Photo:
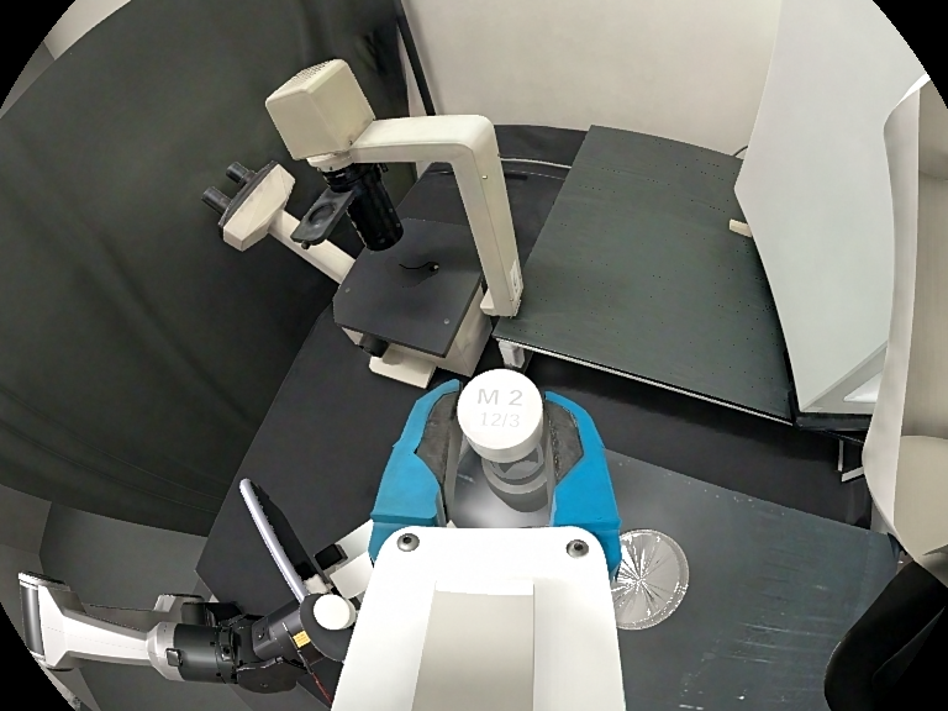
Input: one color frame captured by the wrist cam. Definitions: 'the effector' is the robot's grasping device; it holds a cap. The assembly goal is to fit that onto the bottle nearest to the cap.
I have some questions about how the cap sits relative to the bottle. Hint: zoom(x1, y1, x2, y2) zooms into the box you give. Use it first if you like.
zoom(450, 350, 630, 530)
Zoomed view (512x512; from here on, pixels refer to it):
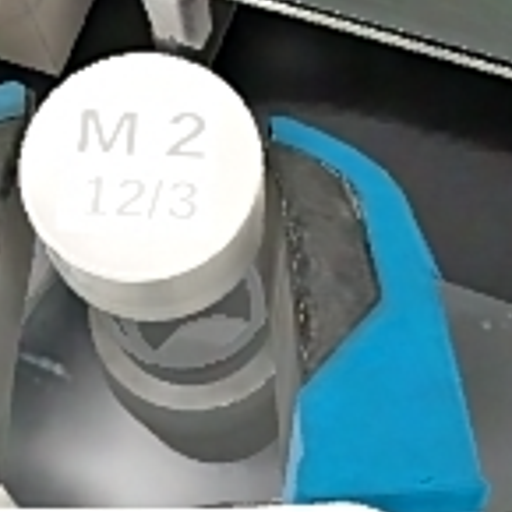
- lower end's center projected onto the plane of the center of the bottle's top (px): (159, 225)
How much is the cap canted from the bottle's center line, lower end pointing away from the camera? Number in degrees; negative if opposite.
0
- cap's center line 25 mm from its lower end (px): (140, 165)
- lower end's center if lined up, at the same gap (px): (179, 265)
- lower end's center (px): (154, 211)
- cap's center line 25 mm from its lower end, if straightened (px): (138, 165)
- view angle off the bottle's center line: 14°
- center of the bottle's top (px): (183, 278)
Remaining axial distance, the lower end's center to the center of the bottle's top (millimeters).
Unclear from nearly end-on: roughly 0 to 13 mm. A side view would help.
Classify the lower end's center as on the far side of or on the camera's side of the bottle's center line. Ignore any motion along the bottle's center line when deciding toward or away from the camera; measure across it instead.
far side
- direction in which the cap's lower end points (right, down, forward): [0.17, 0.46, 0.87]
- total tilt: 1°
